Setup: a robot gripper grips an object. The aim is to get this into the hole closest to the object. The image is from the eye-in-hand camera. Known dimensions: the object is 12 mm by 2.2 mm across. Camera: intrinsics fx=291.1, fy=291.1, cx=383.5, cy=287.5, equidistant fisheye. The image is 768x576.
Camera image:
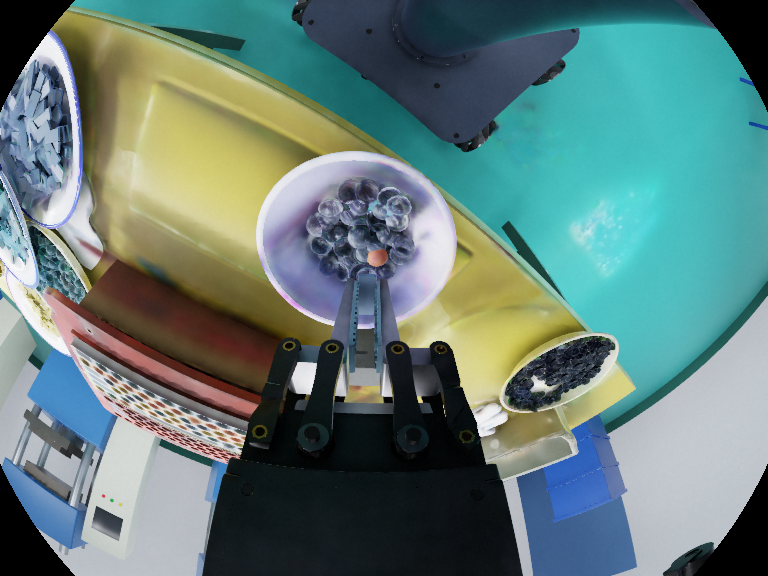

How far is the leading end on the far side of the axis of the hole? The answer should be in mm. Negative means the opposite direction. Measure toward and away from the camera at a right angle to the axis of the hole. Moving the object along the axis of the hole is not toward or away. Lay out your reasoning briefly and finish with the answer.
Leading end at x=366, y=314, hole at x=359, y=352
Gap along the axis ≈ 40.1 mm
Pushed straight in, it lands at x=362, y=348
Its miss has a component of 4.1 px away from the camera
Scale that way ≈ 0.97 px/mm
Offset = 4.1 / 0.97 = 4.2 mm
Answer: +4.2
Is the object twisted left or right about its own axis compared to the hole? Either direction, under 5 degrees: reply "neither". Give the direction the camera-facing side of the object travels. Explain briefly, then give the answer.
Across its leading end, its midline runs from x=358, y=314 to x=374, y=314
Matched to the hole, that would run from x=358, y=314 to x=374, y=314
So it's rolled about 0°
Answer: neither
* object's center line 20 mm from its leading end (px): x=366, y=292
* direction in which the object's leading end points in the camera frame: [-0.06, 0.78, 0.62]
